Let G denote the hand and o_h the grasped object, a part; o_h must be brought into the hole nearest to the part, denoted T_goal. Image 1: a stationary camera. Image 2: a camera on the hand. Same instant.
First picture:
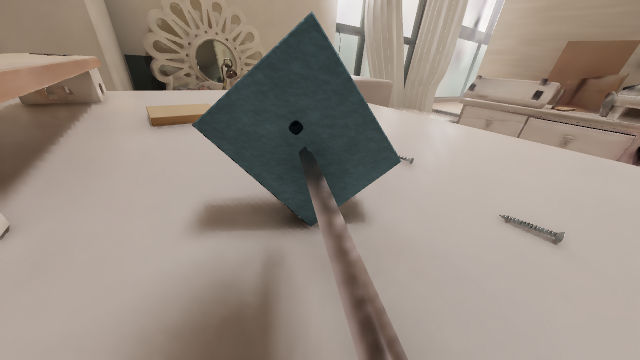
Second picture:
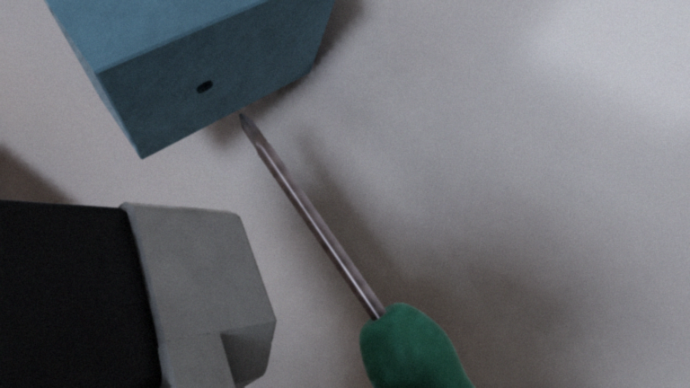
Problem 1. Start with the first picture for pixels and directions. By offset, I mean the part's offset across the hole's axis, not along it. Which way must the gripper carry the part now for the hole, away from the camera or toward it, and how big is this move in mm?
Toward the camera, 4.9 mm.
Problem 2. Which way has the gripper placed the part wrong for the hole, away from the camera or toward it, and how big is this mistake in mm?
Away from the camera, 4.9 mm.
